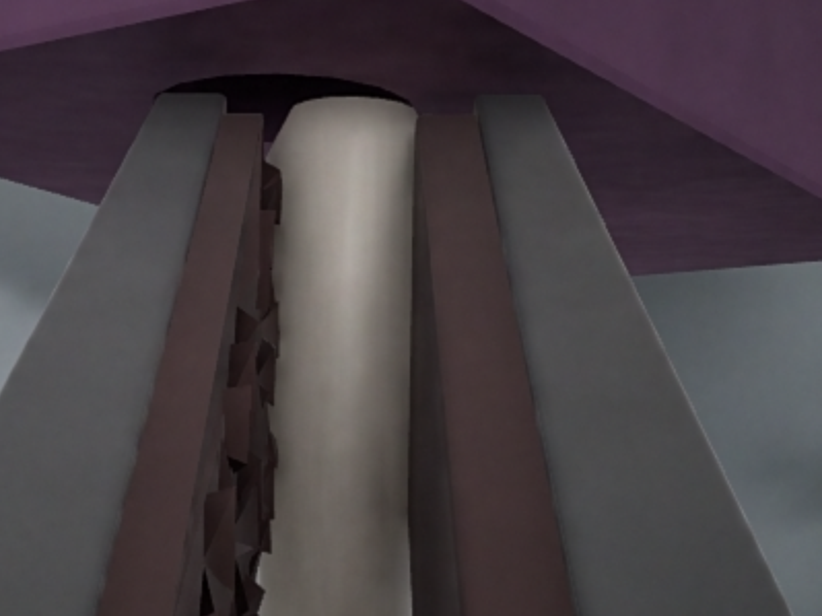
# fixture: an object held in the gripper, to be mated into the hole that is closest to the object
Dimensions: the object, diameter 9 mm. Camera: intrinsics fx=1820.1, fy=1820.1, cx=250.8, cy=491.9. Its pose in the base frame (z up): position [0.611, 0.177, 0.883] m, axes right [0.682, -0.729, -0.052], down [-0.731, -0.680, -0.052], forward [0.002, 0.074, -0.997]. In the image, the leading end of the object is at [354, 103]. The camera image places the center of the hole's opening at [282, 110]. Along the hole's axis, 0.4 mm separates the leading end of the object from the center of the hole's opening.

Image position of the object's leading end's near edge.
[356, 84]

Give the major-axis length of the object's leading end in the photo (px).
145

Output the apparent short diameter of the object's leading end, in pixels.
35

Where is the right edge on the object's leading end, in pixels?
[426, 105]

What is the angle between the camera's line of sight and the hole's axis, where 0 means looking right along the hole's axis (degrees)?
75

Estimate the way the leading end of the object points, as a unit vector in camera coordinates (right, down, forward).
[0.03, -1.00, 0.03]

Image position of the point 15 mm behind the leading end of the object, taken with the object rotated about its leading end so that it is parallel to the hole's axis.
[345, 381]

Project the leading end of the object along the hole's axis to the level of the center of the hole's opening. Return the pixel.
[354, 95]

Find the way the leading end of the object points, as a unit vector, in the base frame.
[0.75, 0.66, 0.02]

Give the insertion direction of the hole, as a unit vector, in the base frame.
[0.75, 0.66, 0.00]

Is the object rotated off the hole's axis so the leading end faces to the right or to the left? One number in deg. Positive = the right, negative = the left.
0

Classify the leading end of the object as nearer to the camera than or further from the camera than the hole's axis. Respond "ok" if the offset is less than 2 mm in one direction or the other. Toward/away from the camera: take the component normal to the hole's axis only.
Nearer

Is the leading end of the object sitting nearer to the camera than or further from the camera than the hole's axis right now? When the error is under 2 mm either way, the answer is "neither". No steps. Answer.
Nearer

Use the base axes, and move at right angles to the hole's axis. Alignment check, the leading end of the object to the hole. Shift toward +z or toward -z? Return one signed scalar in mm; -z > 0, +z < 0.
3

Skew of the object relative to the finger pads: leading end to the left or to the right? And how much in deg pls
1 degree right

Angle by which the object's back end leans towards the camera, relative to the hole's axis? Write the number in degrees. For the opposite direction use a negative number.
-1
